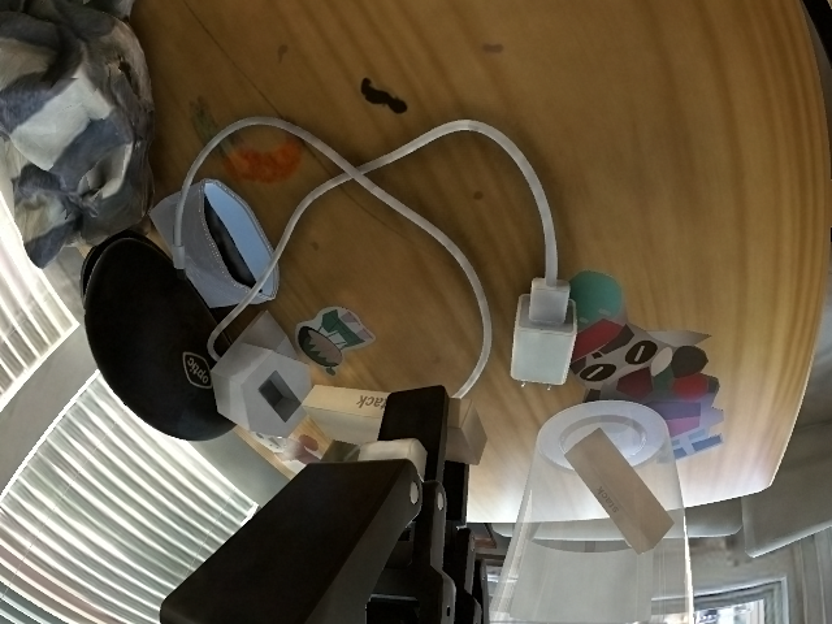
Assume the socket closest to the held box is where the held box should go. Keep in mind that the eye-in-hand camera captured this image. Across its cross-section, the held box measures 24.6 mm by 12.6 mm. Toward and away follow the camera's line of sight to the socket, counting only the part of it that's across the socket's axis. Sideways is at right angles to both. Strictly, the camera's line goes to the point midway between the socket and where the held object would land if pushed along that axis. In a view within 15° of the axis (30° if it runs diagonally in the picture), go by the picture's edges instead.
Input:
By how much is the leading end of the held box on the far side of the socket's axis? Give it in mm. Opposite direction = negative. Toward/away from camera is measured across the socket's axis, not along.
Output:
2.0

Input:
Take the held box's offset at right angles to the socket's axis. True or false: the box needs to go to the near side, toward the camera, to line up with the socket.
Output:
True

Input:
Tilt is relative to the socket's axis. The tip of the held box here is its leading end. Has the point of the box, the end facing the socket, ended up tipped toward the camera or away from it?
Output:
Toward the camera

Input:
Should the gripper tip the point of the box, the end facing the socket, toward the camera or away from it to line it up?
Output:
Away from it

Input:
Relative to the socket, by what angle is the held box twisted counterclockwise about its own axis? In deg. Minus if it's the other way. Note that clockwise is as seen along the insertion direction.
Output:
-0.4

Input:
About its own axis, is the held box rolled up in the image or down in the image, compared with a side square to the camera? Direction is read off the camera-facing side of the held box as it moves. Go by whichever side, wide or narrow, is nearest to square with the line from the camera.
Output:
up

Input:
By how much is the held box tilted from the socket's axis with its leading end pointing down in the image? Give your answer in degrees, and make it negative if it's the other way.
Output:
7.2

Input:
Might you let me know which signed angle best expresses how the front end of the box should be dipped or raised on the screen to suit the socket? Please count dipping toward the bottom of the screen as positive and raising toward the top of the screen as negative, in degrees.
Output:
-7.2°

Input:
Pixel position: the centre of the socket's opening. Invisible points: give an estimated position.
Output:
(280, 396)

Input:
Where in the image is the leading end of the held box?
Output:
(321, 412)

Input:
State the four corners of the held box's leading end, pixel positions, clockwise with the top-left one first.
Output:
(315, 383), (340, 418), (327, 438), (300, 404)

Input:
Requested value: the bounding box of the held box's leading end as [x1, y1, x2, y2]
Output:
[300, 383, 340, 438]

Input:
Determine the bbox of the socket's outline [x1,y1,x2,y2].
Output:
[257, 369, 301, 423]

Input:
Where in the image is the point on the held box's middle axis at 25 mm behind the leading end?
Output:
(363, 419)

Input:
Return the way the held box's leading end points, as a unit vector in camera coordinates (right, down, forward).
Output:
[-0.86, 0.04, 0.52]

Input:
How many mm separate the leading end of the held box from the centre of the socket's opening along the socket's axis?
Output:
30.8 mm

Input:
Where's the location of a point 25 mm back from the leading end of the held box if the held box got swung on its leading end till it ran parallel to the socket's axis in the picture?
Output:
(359, 425)

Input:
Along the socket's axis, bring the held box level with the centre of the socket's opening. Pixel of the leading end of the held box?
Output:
(283, 397)
